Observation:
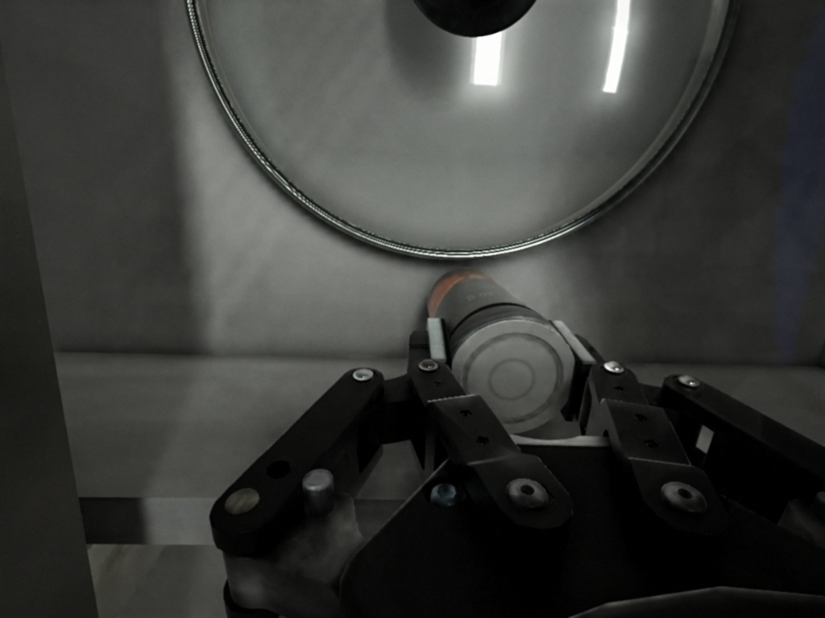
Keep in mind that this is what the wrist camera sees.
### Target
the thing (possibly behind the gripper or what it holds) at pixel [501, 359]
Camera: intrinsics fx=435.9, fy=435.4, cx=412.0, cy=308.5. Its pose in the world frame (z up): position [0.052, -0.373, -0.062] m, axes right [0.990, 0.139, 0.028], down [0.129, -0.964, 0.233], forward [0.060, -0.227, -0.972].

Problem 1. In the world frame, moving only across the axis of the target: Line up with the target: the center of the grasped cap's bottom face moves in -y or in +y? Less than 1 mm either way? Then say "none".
none
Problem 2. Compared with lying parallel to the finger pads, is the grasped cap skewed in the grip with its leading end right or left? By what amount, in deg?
1° left
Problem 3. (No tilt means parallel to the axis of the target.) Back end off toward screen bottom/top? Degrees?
Toward screen bottom, 7°
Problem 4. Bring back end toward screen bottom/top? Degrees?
Toward screen top, 7°
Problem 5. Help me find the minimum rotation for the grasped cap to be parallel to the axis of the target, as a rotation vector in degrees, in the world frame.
[-7, 0, 0]
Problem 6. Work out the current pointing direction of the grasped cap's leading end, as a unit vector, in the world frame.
[-0.01, 0.12, -0.99]
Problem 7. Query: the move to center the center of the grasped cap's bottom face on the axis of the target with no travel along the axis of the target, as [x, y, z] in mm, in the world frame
[0.2, -0.2, 0.0]
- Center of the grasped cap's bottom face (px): (503, 361)
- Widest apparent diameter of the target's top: 117 px
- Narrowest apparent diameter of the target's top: 107 px
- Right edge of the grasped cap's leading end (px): (562, 360)
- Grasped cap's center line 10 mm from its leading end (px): (509, 375)
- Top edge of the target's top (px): (504, 302)
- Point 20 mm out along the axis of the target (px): (516, 381)
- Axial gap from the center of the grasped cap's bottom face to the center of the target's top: 2.9 mm
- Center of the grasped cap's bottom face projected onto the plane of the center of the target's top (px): (501, 358)
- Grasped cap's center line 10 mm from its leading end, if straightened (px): (510, 372)
